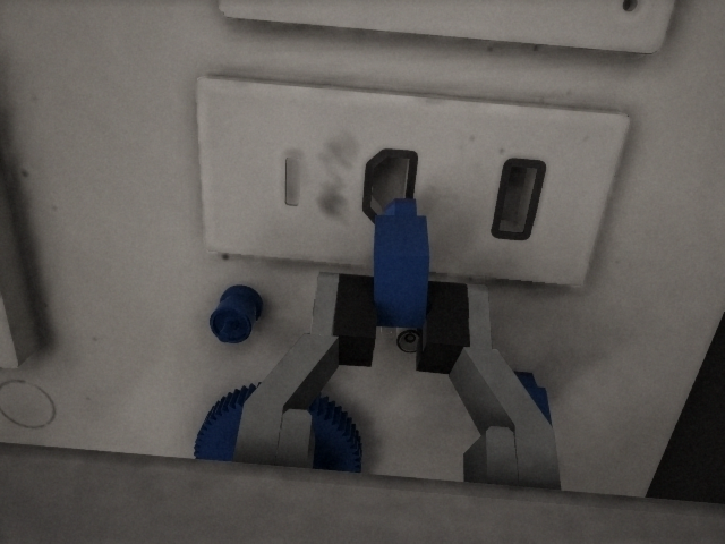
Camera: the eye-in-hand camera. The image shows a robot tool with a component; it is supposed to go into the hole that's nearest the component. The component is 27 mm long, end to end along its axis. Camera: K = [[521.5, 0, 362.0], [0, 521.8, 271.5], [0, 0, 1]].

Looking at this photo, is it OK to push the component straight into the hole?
Not yet. Tilt the component's back end 13° towards the camera, pivoting on its leading end. Shift the component 2.8 mm left and 6.2 mm towards the camera. Then push it straight in.
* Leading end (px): (399, 227)
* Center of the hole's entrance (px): (389, 189)
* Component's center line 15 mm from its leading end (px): (399, 261)
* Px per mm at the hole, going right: 3.5
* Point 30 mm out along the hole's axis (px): (388, 225)
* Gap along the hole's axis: 14.5 mm
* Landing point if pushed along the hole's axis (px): (399, 210)
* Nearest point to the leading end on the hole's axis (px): (388, 205)
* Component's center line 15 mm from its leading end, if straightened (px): (400, 249)
